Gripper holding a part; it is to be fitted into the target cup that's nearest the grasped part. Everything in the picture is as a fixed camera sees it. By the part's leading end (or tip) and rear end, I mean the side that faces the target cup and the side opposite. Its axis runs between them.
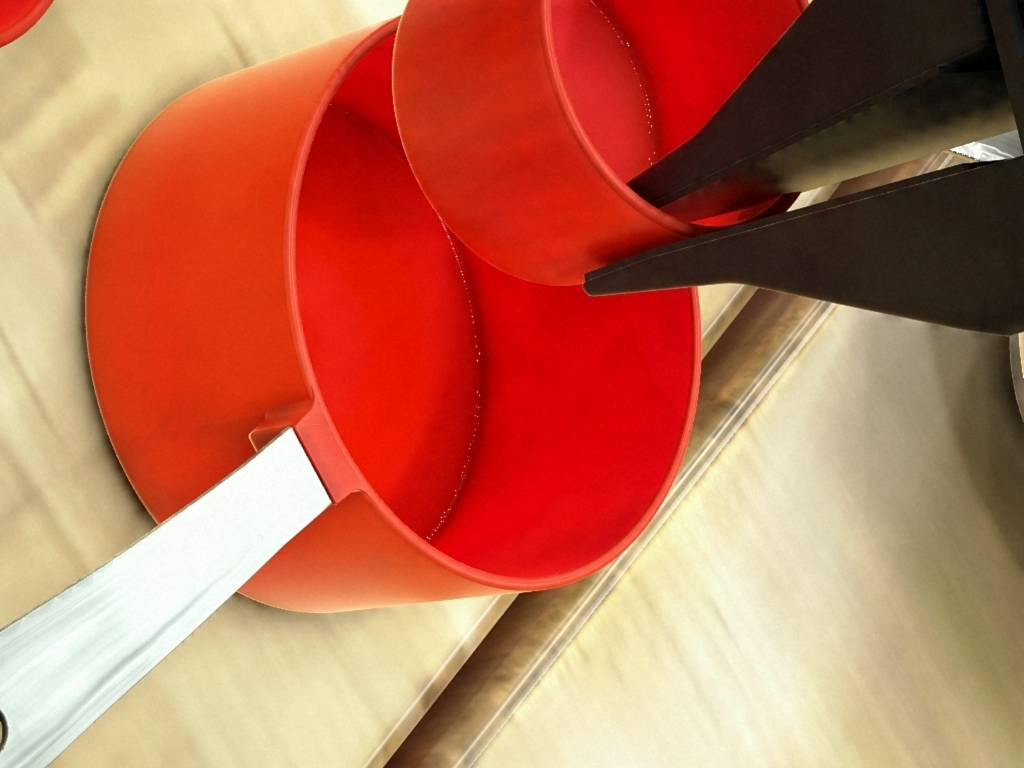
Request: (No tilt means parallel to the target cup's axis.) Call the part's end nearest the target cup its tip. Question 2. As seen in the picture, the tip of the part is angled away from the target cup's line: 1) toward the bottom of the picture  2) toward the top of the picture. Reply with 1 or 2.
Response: 1
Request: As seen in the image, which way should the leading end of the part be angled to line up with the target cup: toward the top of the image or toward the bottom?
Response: top
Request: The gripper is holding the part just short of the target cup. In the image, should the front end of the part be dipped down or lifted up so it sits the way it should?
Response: up
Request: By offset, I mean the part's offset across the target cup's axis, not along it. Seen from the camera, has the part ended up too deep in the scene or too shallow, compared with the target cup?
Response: Too shallow
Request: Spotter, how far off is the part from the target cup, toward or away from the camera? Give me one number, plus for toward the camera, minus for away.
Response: +6.2 mm
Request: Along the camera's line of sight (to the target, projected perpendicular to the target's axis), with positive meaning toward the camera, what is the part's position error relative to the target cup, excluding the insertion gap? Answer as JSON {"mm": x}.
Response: {"mm": 6.2}
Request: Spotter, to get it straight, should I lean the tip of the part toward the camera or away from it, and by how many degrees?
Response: Toward the camera, 5°
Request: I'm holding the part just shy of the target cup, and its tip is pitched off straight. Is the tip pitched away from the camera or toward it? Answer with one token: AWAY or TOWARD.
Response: AWAY
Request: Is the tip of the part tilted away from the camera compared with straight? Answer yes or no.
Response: yes
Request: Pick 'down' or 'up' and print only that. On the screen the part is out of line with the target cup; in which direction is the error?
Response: up
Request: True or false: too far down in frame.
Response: False
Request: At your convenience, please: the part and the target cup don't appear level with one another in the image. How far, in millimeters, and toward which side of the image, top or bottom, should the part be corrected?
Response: Toward the bottom, 24.6 mm
